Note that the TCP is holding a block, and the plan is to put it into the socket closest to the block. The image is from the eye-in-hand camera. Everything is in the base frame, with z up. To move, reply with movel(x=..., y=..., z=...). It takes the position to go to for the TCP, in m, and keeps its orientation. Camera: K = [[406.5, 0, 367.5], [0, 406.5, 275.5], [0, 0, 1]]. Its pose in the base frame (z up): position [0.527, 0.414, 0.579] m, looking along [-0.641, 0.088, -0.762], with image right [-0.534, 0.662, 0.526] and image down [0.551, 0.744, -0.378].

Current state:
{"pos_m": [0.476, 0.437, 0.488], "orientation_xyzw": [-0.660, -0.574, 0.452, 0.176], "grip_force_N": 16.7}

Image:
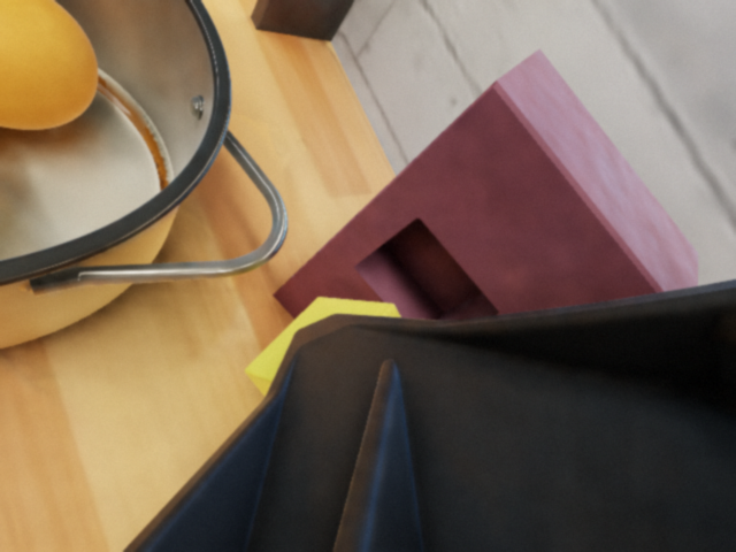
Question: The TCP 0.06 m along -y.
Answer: movel(x=0.476, y=0.377, z=0.488)
